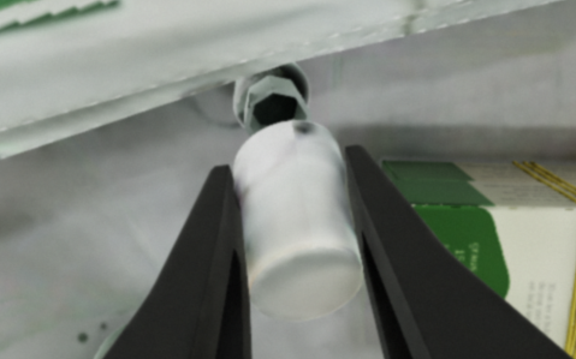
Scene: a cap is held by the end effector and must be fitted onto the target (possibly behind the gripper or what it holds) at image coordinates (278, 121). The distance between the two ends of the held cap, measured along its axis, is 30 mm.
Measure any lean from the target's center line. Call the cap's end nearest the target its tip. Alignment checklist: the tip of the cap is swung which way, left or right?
left
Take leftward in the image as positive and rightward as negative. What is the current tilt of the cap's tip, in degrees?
3°
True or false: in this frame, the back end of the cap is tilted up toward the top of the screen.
False
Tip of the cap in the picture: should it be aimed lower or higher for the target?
lower
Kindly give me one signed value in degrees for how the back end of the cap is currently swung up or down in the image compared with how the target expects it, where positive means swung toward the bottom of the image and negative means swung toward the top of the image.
+24°
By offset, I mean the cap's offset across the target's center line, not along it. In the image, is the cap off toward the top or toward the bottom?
Bottom
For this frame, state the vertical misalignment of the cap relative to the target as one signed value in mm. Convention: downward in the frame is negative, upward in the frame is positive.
-2 mm
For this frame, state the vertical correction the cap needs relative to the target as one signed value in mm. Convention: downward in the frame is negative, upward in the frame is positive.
+2 mm
